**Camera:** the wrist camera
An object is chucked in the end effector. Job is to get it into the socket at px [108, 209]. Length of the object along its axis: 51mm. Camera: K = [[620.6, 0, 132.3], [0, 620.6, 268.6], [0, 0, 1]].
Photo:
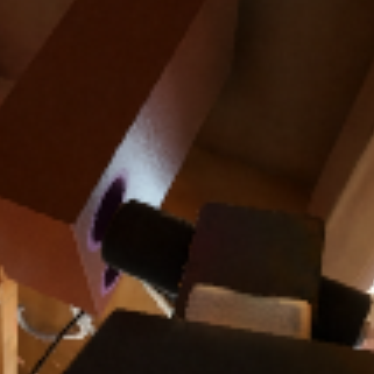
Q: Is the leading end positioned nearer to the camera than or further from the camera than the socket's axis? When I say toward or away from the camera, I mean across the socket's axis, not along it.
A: Nearer
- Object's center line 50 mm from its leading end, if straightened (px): (364, 325)
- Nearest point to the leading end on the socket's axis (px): (132, 218)
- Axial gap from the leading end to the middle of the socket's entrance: 6 mm

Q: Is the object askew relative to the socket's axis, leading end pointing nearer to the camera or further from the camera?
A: Further

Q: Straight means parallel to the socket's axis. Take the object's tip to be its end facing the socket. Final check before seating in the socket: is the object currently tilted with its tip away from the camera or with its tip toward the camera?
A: It is tilted with its tip 5.7° away from the camera.
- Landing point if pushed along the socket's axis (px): (91, 220)
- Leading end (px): (116, 230)

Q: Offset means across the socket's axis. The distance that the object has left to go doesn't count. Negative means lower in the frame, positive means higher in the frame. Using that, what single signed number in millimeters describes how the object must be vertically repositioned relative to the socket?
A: +3 mm

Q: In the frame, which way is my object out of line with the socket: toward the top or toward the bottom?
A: bottom
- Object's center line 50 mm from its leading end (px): (365, 328)
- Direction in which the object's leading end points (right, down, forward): [-0.87, -0.36, 0.34]
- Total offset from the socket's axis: 9 mm
